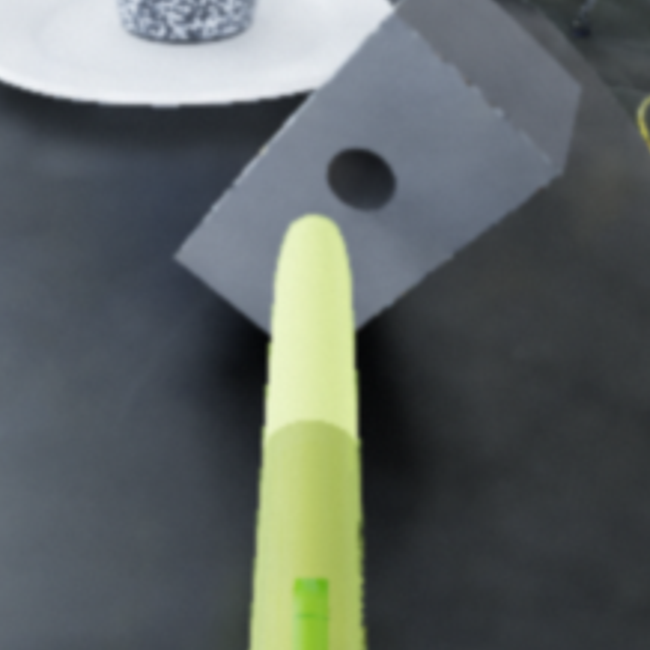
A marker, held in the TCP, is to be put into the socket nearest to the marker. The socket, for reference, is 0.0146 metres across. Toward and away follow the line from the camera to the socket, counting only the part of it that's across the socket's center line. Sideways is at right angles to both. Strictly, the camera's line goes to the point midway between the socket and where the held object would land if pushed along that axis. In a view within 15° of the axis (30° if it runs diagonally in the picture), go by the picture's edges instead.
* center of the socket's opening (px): (361, 180)
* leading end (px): (313, 234)
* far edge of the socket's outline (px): (345, 204)
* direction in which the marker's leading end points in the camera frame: [0.02, -0.76, 0.65]
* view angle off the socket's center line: 34°
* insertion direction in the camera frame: [0.35, -0.73, 0.59]
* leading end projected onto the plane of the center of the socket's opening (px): (361, 161)
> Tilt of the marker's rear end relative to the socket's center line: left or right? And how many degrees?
17° right
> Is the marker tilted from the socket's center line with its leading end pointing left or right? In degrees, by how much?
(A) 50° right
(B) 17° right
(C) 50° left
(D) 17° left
D
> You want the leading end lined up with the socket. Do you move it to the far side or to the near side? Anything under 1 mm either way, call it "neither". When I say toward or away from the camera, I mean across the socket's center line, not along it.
far side
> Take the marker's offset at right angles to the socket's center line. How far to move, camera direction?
3.9 mm away from the camera.
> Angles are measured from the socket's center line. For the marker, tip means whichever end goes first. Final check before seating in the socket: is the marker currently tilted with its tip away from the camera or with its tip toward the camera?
It is tilted with its tip 9° away from the camera.
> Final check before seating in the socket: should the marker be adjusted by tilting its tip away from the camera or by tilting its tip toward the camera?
It should be adjusted by tilting its tip 9° toward the camera.
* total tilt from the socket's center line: 19°
